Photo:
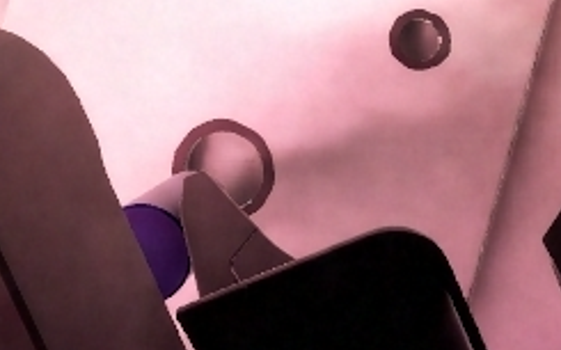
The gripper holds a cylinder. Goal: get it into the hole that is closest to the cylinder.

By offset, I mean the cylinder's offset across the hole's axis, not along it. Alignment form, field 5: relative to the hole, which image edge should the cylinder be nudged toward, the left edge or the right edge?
Right edge
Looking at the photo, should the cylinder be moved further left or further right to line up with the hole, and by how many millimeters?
Further right, 4 mm
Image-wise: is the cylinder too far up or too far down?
Too far down
